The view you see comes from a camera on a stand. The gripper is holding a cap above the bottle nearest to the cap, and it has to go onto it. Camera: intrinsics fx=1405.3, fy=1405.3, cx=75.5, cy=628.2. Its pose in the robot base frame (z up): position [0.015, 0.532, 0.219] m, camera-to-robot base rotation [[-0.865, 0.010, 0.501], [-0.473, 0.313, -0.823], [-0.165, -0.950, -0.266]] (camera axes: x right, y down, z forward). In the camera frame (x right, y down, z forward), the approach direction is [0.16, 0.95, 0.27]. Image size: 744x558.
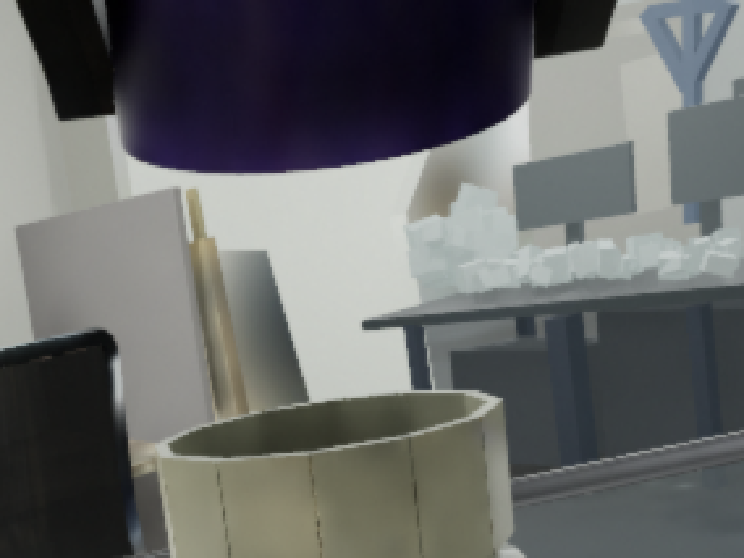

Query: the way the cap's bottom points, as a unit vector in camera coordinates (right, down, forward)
[0.16, 0.84, 0.52]
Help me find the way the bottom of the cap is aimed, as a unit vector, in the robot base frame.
[0.13, -0.24, -0.96]
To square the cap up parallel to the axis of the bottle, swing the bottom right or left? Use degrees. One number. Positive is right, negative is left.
3
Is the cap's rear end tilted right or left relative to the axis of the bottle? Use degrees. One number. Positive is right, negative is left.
3
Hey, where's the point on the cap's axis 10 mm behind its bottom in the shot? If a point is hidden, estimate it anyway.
[317, 7]
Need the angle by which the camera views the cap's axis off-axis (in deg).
77°
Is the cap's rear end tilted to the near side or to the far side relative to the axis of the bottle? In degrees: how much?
Near side, 16°
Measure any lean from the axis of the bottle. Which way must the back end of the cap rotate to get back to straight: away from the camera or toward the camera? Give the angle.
Away from the camera, 16°
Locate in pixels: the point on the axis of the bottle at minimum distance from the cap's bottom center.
[286, 122]
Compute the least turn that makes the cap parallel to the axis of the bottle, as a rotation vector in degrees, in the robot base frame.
[14, 8, 0]
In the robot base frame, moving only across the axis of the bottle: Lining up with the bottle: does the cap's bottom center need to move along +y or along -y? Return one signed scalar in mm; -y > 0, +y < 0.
-1
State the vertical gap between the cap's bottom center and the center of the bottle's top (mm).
30 mm
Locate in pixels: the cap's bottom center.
[324, 115]
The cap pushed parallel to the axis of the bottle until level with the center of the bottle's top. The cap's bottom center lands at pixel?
[358, 417]
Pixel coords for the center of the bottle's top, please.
[321, 422]
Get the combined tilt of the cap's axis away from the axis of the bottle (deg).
16°
